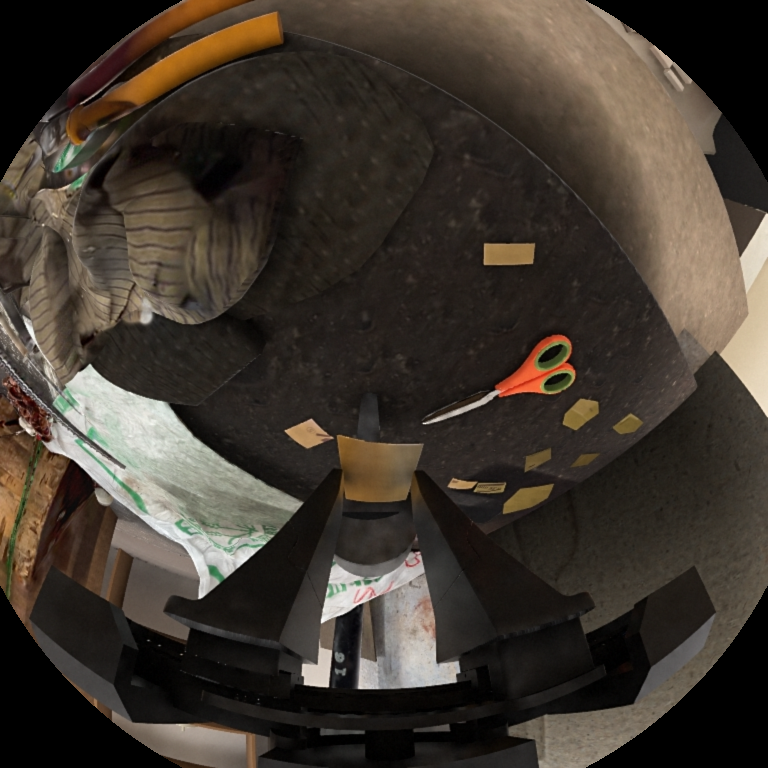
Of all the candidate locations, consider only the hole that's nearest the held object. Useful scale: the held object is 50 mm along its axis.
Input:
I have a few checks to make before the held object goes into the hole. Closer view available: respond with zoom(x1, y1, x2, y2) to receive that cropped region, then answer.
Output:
zoom(300, 430, 430, 560)
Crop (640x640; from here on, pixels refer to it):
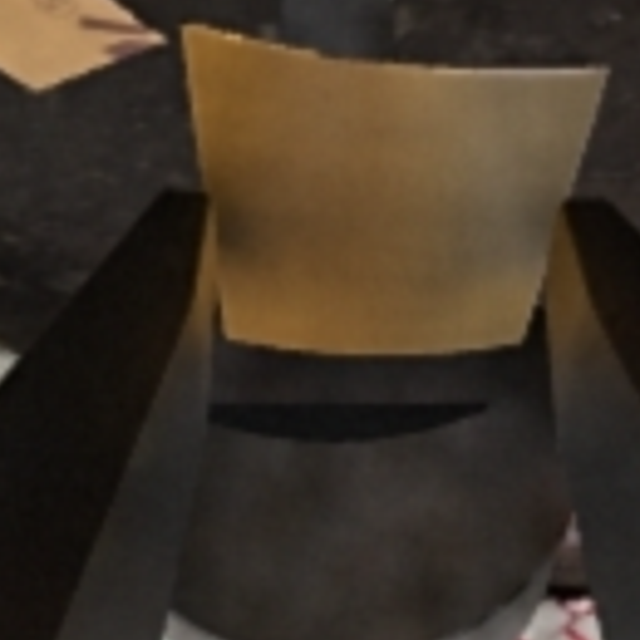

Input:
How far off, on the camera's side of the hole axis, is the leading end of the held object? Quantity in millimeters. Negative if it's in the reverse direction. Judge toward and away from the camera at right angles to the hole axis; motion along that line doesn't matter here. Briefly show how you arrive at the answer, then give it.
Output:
Leading end at (374, 349), hole at (331, 423)
Gap along the axis ≈ 9.2 mm
Pushed straight in, it lands at (375, 387)
Its miss has a component of 33.4 px further from the camera
Scale that way ≈ 9.25 px/mm
Offset = 33.4 / 9.25 = 3.6 mm
Answer: -3.6

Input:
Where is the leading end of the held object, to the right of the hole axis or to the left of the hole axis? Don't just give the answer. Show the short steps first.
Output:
Leading end at (374, 349), hole at (331, 423)
Gap along the axis ≈ 9.2 mm
Pushed straight in, it lands at (375, 387)
Its miss has a component of 46.7 px to the right
Scale that way ≈ 10.27 px/mm
Offset = 46.7 / 10.27 = 4.5 mm
Answer: Right

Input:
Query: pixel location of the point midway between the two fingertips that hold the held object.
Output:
(397, 221)

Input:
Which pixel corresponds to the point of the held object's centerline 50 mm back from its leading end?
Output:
(369, 36)

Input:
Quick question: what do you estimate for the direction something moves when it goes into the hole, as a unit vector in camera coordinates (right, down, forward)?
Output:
[-0.01, 0.72, 0.69]

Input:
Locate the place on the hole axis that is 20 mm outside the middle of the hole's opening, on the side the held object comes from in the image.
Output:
(322, 340)

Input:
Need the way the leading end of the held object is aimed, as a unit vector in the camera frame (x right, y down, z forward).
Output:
[-0.01, 0.73, 0.69]

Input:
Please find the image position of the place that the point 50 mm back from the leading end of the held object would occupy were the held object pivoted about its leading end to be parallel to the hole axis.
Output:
(366, 36)
